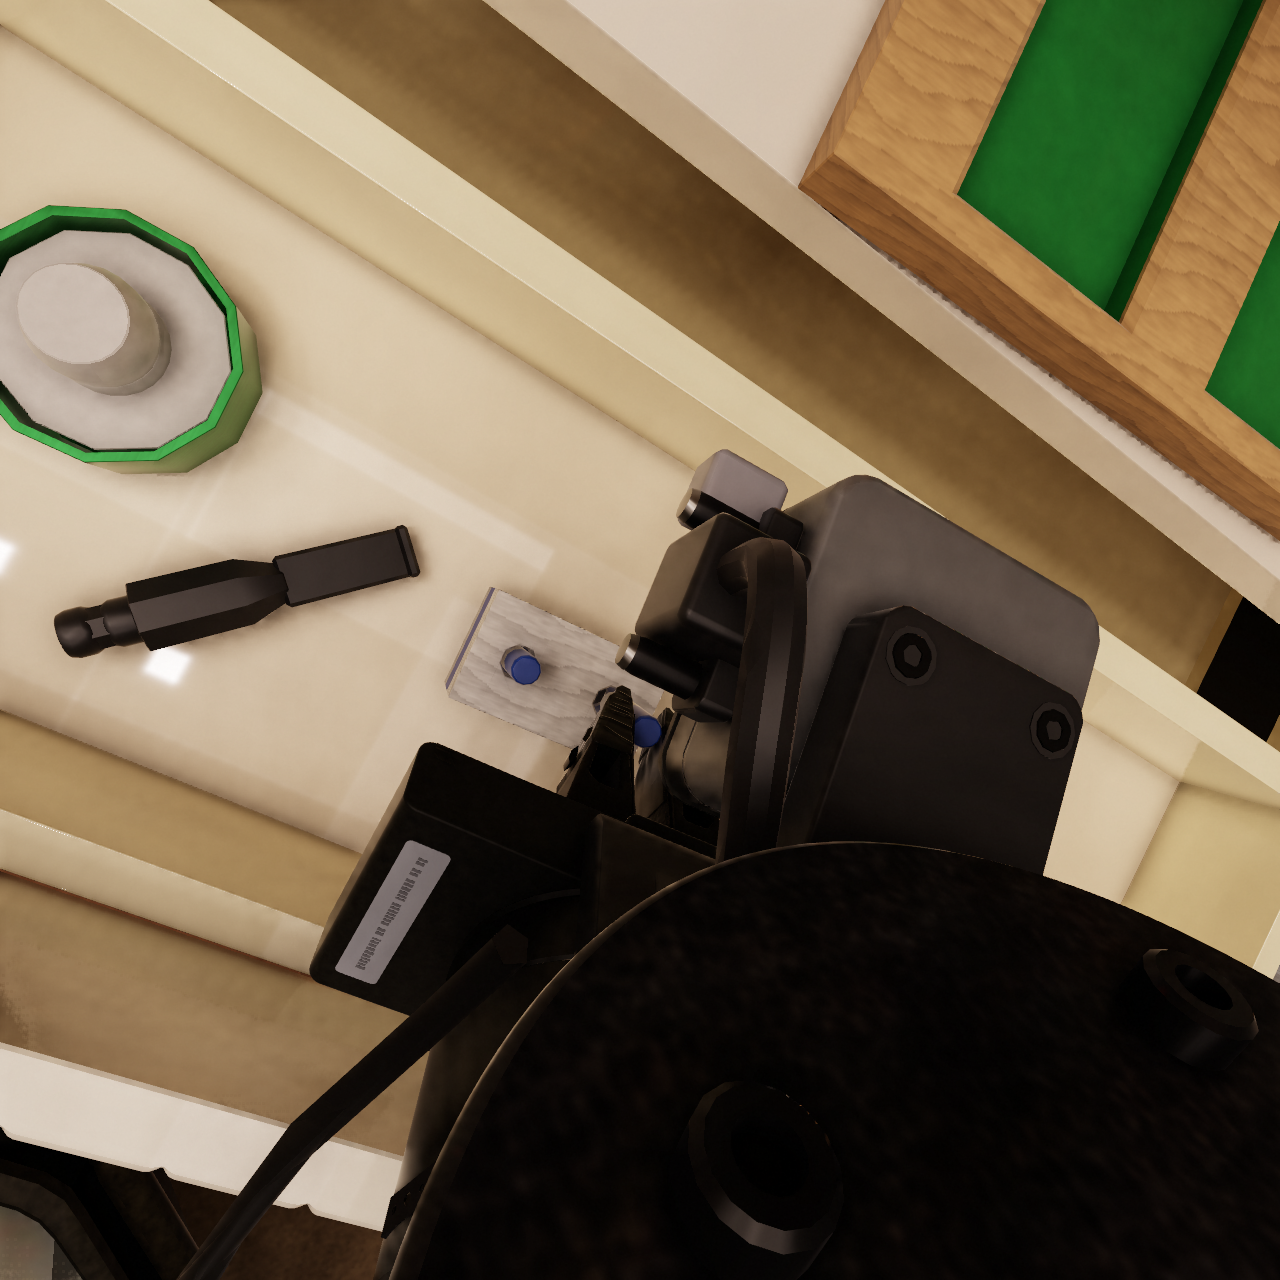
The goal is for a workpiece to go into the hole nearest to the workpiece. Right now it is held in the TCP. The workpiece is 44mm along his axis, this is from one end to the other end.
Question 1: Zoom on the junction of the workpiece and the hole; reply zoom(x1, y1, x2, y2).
zoom(580, 650, 680, 750)
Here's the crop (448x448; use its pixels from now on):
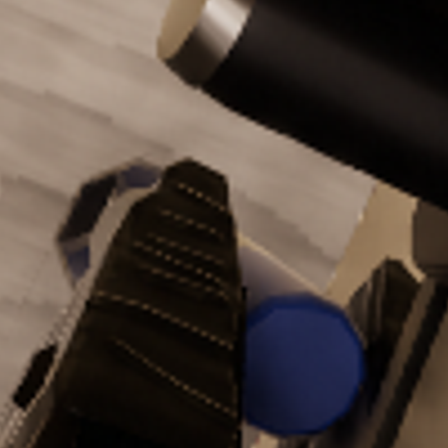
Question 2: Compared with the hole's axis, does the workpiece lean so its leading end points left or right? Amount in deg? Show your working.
Leading end at [150, 247]
30 mm back along its center line: [244, 325]
If it were straight, that would be at [270, 332]
The difference has a component of 25.6 px left
At about 15.52 px/mm, that's 25.6 / 15.52 = 1.6 mm
Its tail end leans asin(1.6 / 30) = 3° that way, so its leading end points right
So: right, 3°
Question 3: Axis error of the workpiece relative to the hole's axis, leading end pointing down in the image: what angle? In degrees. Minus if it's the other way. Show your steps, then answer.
Leading end at [150, 247]
30 mm back along its center line: [244, 325]
If it were straight, that would be at [270, 332]
The difference has a component of 8.7 px up in the image
At about 15.88 px/mm, that's 8.7 / 15.88 = 0.5 mm
Its tail end leans asin(0.5 / 30) = 1° that way, so its leading end points down in the image
So: 1
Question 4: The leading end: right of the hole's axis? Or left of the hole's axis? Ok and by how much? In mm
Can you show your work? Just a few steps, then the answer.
Leading end at [150, 247], hole at [134, 240]
Gap along the axis ≈ 2.9 mm
Pushed straight in, it lands at [140, 240]
Its miss has a component of 6.0 px right
Scale that way ≈ 13.64 px/mm
Offset = 6.0 / 13.64 = 0.4 mm
So: right, 0.4 mm
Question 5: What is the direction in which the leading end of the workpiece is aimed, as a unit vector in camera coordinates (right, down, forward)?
[-0.23, -0.08, 0.97]
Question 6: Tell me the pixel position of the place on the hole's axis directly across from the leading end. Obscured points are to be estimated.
[144, 248]
